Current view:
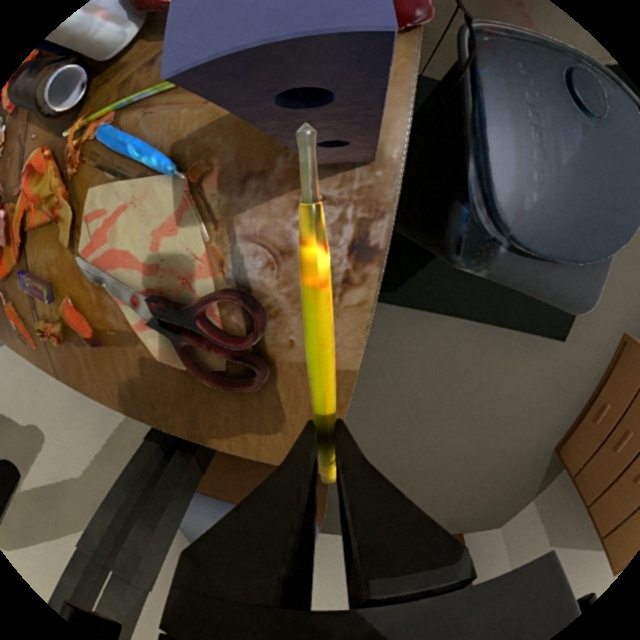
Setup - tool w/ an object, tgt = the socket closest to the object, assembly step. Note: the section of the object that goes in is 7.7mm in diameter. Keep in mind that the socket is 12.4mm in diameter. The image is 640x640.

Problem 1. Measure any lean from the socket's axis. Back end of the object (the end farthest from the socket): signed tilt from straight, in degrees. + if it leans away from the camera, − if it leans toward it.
9°

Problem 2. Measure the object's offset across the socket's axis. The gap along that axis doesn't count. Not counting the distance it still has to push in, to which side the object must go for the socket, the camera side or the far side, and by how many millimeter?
To the camera side, 2.8 mm.
